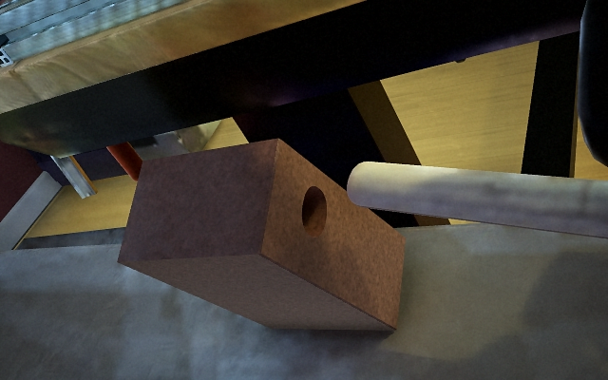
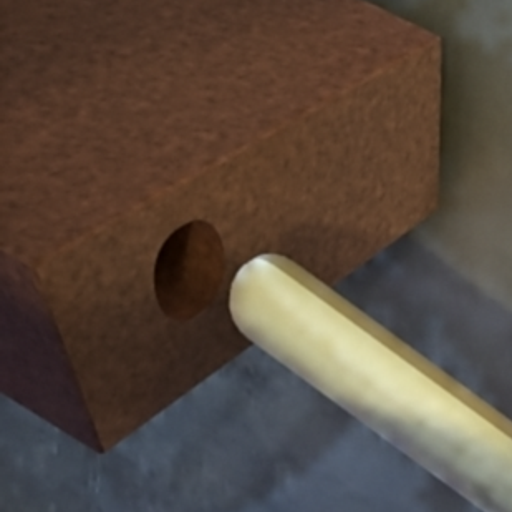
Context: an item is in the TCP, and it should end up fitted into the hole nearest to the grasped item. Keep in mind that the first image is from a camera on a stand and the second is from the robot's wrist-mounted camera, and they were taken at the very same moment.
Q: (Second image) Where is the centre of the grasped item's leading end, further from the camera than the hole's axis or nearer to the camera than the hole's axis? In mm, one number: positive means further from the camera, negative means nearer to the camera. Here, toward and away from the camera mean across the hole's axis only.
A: -5.8
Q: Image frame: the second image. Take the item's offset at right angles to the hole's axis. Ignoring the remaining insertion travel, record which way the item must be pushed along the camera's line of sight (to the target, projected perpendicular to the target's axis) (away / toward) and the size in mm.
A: Away, 5.8 mm
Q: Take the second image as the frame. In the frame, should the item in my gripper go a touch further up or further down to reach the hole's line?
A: down
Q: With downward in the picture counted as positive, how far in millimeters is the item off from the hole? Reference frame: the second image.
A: -2.1 mm
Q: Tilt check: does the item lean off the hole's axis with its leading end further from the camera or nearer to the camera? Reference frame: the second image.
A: nearer
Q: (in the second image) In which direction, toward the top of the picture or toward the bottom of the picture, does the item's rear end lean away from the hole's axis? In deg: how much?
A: down, 6°
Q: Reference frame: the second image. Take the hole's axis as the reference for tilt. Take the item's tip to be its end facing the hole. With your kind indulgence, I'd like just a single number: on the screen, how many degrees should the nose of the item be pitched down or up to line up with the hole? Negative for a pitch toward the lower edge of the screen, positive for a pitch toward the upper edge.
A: -6°
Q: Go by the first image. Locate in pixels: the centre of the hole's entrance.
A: (314, 211)
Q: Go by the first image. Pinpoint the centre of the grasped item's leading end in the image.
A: (352, 183)
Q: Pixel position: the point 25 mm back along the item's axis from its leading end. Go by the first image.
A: (446, 192)
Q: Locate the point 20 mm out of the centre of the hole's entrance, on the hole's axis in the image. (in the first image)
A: (386, 205)
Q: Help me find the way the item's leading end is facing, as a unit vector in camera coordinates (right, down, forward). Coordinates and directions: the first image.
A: [-0.80, -0.09, 0.60]
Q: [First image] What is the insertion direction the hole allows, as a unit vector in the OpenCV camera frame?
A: [-0.83, 0.09, 0.55]
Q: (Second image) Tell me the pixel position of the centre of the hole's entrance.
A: (190, 271)
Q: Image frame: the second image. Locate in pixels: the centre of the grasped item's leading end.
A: (243, 281)
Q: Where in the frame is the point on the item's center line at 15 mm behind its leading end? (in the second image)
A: (350, 356)
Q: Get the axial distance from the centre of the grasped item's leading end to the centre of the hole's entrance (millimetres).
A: 11.1 mm
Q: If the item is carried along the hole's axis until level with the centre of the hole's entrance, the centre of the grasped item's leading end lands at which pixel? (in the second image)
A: (168, 239)
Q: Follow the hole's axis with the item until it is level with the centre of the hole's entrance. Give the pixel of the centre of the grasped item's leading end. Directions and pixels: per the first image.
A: (313, 187)
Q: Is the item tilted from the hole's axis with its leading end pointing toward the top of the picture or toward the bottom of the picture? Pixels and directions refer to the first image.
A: up
